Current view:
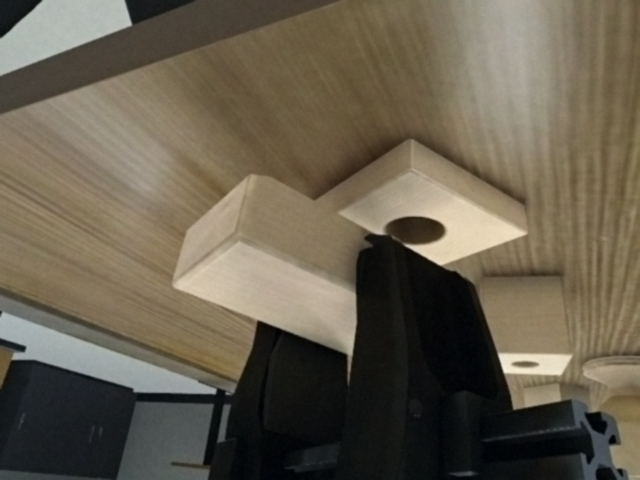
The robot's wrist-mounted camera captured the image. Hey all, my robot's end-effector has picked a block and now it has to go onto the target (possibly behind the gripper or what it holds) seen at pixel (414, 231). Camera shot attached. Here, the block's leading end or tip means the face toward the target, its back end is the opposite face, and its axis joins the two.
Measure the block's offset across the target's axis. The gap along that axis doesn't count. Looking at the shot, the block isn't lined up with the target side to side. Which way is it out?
Left
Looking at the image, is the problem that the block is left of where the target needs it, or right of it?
It's left of it.
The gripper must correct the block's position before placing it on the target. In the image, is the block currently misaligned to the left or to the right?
To the left
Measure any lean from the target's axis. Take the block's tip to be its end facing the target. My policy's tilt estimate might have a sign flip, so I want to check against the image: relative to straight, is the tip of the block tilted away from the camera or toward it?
The tip is tilted away from the camera.
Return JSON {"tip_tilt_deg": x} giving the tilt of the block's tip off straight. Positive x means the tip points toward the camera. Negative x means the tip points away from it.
{"tip_tilt_deg": -6.2}
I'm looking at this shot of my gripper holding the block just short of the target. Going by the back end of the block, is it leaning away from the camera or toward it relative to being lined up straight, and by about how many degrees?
Toward the camera, 6.2°
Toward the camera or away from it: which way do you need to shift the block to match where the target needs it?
Away
